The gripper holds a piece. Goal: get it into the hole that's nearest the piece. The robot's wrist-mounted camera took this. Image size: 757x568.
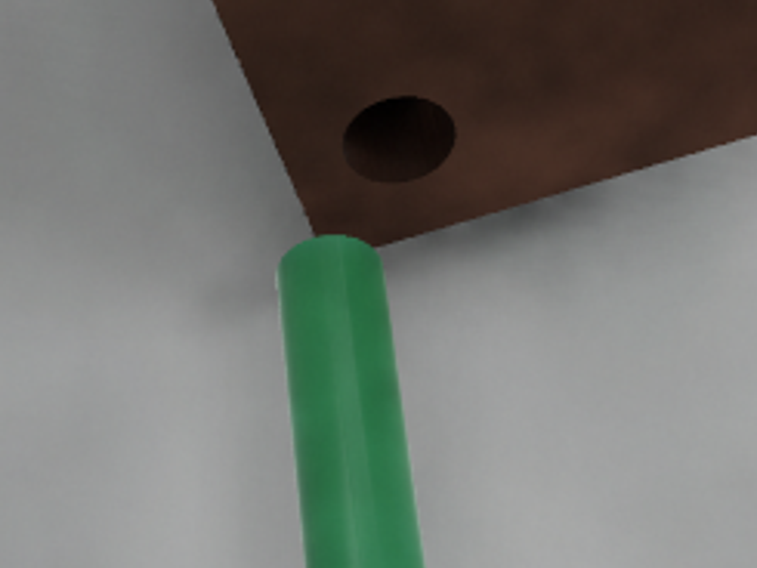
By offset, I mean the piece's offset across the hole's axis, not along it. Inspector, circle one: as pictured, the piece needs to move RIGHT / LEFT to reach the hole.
Right
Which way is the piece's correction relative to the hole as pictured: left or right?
Right
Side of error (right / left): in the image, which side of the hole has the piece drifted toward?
Left
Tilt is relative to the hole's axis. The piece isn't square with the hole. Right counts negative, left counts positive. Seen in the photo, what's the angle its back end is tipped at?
3°
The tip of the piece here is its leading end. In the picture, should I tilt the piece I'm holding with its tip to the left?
Yes
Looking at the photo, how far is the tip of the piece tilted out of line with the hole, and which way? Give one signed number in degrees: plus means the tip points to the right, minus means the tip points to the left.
3°
